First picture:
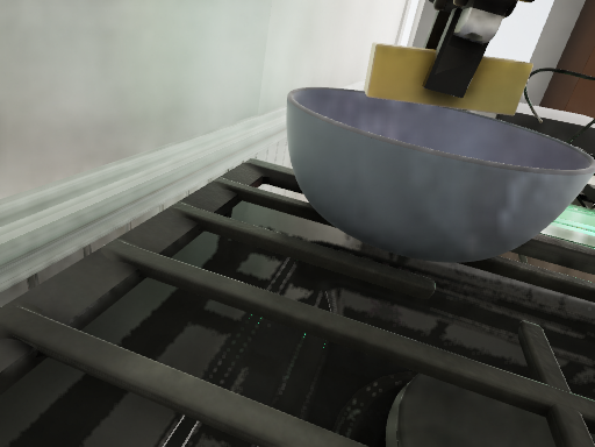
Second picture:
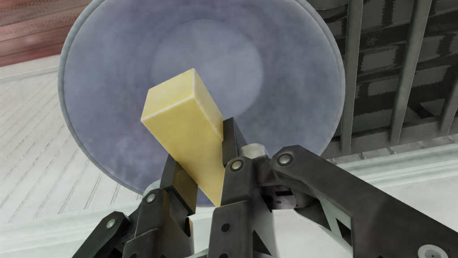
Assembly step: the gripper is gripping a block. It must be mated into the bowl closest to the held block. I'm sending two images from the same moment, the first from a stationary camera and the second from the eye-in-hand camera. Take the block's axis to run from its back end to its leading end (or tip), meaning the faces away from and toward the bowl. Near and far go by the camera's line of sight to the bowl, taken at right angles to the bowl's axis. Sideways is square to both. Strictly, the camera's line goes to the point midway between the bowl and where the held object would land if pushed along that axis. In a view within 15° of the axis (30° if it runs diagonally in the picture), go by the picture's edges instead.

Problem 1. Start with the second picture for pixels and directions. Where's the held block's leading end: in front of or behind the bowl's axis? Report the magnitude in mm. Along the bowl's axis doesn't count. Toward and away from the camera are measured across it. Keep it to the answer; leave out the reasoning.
0 mm
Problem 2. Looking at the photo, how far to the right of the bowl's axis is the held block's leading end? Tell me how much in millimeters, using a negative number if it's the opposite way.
0
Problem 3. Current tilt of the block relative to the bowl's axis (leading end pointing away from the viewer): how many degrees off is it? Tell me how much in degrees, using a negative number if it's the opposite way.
-1.5
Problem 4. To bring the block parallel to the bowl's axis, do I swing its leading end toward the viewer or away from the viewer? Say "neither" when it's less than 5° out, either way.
neither
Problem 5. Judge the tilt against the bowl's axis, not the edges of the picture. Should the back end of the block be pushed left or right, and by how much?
Left, 3.4°
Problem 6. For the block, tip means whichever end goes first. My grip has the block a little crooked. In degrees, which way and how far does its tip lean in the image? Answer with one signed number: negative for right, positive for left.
3.4°
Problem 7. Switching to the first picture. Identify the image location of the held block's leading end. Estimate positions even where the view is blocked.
(434, 102)
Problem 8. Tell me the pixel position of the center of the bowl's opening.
(429, 119)
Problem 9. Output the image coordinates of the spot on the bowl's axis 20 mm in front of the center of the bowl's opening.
(440, 84)
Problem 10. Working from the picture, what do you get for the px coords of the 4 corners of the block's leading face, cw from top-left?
(363, 89), (496, 106), (515, 116), (366, 97)
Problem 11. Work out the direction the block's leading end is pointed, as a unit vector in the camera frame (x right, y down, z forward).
[-0.11, 0.87, 0.48]
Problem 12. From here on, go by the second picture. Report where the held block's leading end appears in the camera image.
(207, 132)
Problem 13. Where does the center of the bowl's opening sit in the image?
(208, 122)
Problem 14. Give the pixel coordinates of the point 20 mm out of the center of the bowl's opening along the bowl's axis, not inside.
(207, 143)
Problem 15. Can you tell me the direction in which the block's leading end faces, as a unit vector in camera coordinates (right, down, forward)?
[-0.11, -0.63, 0.77]
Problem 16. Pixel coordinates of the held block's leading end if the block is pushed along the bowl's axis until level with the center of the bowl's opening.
(207, 122)
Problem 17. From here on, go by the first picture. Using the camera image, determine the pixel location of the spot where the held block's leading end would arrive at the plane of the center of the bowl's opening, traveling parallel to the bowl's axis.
(429, 119)
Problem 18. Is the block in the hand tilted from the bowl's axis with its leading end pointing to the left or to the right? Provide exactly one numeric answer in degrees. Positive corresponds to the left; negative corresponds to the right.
-2.2
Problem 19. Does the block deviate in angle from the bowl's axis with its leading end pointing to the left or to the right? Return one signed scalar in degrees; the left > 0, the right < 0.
-2.2
